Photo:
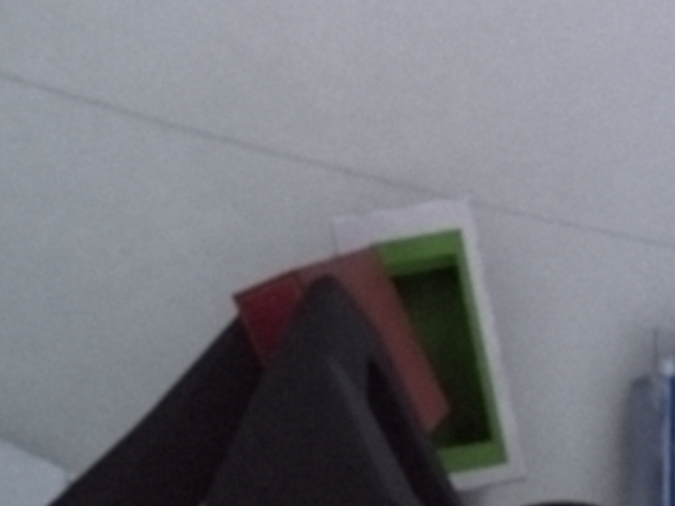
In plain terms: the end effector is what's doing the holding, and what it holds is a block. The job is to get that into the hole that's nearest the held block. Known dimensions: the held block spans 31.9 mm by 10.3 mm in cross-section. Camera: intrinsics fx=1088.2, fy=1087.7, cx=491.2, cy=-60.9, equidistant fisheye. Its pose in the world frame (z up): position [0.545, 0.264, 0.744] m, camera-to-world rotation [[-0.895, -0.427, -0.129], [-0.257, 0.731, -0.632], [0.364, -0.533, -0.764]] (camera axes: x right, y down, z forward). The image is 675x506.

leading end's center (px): (387, 336)
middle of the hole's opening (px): (437, 353)
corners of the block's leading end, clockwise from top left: (325, 265), (376, 243), (451, 408), (399, 428)
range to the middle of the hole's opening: 19.8 cm
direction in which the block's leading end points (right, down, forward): [0.17, 0.19, 0.97]
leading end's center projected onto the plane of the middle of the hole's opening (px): (389, 338)
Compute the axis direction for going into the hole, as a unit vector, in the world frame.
[-0.28, -0.25, -0.93]
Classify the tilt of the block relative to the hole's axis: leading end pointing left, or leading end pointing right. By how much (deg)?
Hard to tell from this view: somewhere between 6° left and 35° right. I'd look again from closer, or from another side.
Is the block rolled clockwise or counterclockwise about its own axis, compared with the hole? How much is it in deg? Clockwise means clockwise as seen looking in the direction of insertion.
12° counterclockwise
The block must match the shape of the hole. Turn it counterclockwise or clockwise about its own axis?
clockwise
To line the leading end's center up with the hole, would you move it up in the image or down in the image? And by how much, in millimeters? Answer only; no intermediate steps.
2.5 mm down
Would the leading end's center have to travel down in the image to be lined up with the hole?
yes
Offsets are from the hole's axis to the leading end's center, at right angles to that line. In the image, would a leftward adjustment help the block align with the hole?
No
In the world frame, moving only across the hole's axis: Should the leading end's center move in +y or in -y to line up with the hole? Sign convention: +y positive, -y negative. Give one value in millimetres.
0.1
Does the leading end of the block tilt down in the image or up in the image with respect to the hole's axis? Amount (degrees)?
Hard to tell from this view: probably between 50° up and 9° up. I'd look again from closer, or from another side.
